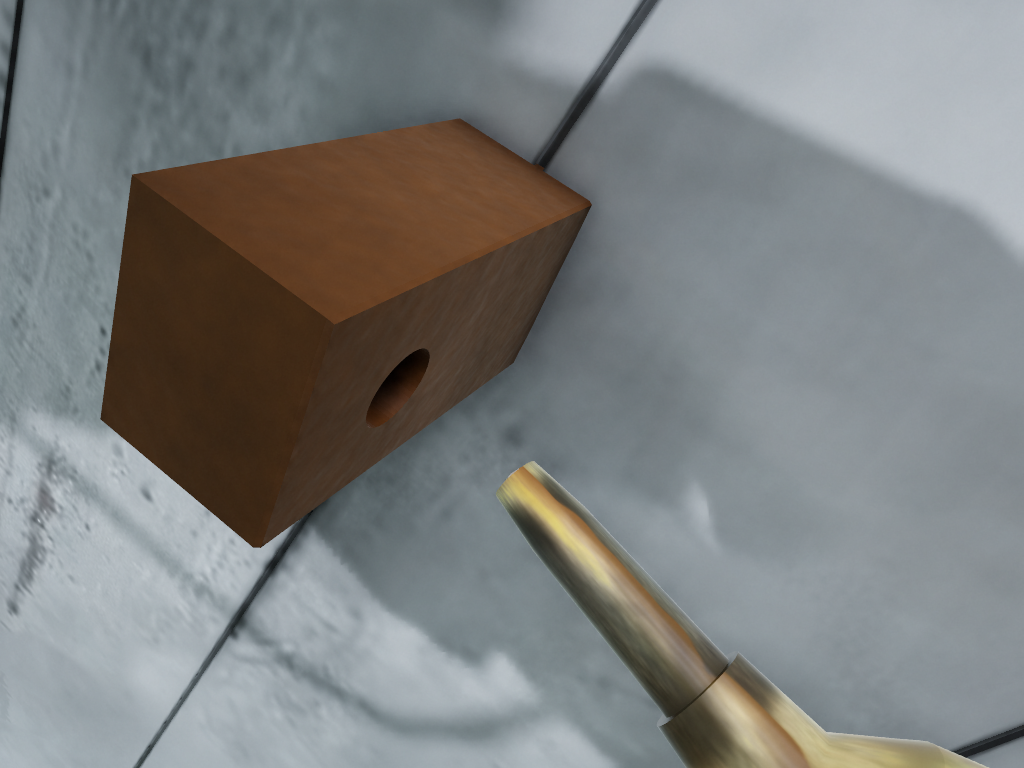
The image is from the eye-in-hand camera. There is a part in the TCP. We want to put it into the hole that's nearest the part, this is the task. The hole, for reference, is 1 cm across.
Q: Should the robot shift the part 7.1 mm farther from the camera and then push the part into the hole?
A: No. That move goes the wrong way. Tilt the part's rear end 12° up in the image and 5° farther from the camera, pivoting on its leading end. Move the part 7.1 mm closer to the camera. Then push it straight in.
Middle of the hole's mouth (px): [398, 388]
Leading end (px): [511, 473]
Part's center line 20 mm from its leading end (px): [636, 620]
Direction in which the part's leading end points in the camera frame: [-0.64, -0.71, 0.31]
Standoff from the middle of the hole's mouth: 13.7 mm
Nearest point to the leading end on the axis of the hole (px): [503, 466]
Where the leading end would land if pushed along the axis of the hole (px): [414, 401]
